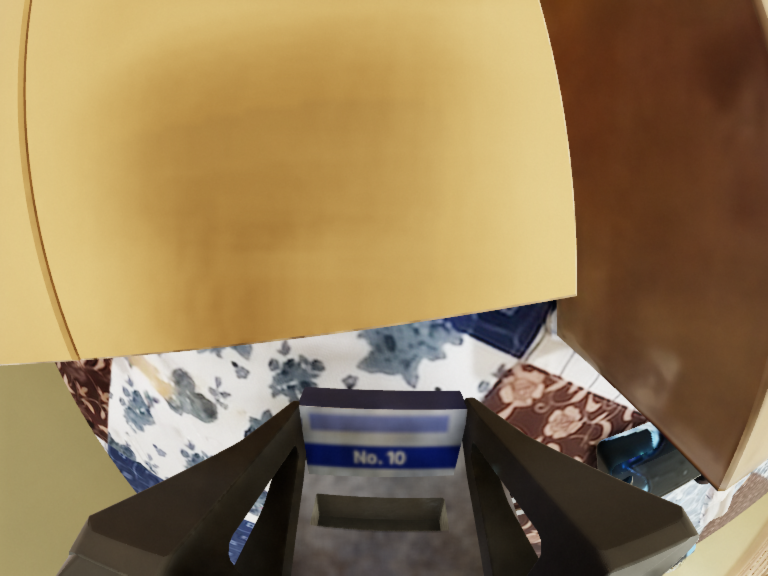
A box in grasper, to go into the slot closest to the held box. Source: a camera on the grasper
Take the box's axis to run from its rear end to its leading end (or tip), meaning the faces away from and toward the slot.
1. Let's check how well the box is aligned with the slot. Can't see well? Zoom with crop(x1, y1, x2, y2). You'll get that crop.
crop(220, 316, 480, 576)
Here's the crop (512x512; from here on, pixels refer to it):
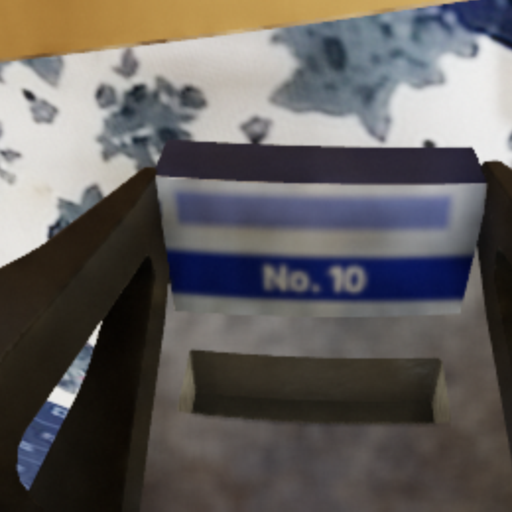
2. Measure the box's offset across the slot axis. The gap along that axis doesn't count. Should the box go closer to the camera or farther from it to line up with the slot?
Farther
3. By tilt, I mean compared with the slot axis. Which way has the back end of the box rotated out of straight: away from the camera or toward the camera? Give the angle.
Away from the camera, 5°
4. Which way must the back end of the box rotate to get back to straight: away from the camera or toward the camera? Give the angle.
Toward the camera, 5°
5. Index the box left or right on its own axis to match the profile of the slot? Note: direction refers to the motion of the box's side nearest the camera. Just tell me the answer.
left
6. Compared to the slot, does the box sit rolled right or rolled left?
right
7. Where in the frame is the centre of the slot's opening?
(315,389)
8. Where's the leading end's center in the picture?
(317,295)
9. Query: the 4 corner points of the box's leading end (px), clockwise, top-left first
(184,267), (448,271), (461,315), (174,312)
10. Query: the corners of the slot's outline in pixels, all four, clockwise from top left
(189,349), (441,357), (451,422), (176,413)
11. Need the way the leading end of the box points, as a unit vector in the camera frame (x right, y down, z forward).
[-0.03, 0.98, 0.21]
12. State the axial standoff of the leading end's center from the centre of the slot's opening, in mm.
33.3
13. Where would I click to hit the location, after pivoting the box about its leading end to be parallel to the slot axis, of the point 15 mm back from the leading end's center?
(321,232)
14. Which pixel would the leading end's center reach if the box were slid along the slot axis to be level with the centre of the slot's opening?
(312,402)
